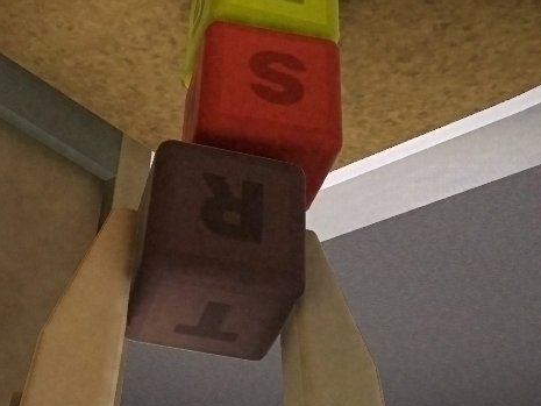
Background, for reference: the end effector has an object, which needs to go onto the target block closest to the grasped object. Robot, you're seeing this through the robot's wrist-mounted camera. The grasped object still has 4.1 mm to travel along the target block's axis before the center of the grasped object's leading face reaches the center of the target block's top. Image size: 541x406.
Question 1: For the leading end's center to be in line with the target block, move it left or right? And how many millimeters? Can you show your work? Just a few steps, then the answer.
Leading end at [217, 189], target block at [256, 177]
Gap along the axis ≈ 4.1 mm
Pushed straight on, it lands at [218, 174]
Its miss has a component of 37.8 px left
Scale that way ≈ 4.19 px/mm
Offset = 37.8 / 4.19 = 9.0 mm
Answer: right, 9.0 mm
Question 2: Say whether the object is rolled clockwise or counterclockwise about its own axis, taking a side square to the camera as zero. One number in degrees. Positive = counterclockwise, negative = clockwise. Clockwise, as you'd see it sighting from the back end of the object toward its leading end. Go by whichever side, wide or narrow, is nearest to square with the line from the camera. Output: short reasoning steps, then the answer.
Across its leading end, its midline runs from [149, 176] to [284, 202]
Square to the camera, that would run from [148, 184] to [287, 194]
So it's rolled about 11° clockwise
Answer: -11
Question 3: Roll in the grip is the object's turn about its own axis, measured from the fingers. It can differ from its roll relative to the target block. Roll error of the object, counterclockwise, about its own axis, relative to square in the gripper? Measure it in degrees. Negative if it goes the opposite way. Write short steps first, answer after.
Across its leading end, its midline runs from [149, 176] to [284, 202]
Square in the fingers, that would run from [148, 181] to [286, 197]
So it's rolled about 7° clockwise
Answer: -7
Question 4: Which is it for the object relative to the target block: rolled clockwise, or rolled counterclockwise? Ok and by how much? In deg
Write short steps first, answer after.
Across its leading end, its midline runs from [149, 176] to [284, 202]
Matched to the target block, that would run from [148, 177] to [285, 201]
So it's rolled about 2° clockwise
Answer: clockwise, 2°
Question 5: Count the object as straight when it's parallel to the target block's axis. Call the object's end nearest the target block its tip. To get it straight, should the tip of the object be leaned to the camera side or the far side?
Lean it 5° to the camera side.
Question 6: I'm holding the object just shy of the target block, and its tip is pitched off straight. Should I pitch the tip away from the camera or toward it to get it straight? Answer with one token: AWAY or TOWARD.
TOWARD
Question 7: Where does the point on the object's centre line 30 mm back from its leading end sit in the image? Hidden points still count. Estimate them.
[209, 302]
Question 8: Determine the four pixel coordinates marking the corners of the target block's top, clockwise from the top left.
[202, 129], [341, 151], [303, 219], [179, 201]
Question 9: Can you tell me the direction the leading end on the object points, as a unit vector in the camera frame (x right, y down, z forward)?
[0.06, -0.73, 0.68]
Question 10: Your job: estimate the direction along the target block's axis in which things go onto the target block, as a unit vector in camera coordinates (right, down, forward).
[0.05, -0.79, 0.61]
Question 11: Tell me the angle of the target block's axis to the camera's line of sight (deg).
57°
